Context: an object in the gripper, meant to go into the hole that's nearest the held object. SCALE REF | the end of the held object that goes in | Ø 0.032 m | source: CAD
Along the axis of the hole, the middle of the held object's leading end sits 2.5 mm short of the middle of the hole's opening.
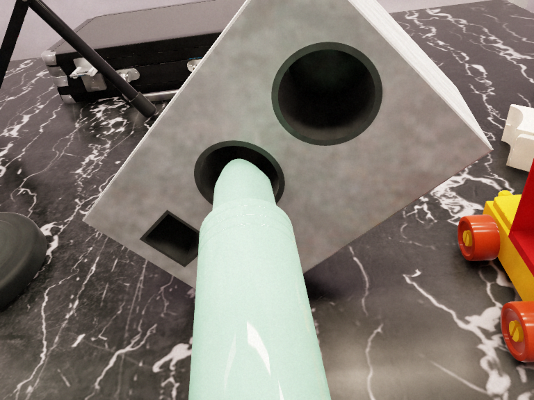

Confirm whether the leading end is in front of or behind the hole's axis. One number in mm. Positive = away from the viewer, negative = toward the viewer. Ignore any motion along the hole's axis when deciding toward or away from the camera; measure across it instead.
-5.6

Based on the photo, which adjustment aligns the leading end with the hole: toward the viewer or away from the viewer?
away

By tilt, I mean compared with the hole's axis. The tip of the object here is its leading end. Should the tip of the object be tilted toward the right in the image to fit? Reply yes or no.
yes

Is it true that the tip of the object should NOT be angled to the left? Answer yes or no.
yes

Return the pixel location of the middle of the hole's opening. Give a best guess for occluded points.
(239, 180)

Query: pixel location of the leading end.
(241, 174)

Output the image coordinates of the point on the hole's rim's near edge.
(249, 148)

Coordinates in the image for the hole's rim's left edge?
(200, 168)

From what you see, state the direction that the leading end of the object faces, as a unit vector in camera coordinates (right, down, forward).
[-0.09, -0.63, 0.77]

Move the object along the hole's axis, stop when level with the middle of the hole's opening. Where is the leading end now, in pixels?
(242, 170)

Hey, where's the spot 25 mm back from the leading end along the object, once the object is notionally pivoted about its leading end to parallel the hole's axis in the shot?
(229, 212)

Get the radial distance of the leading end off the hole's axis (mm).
5.6
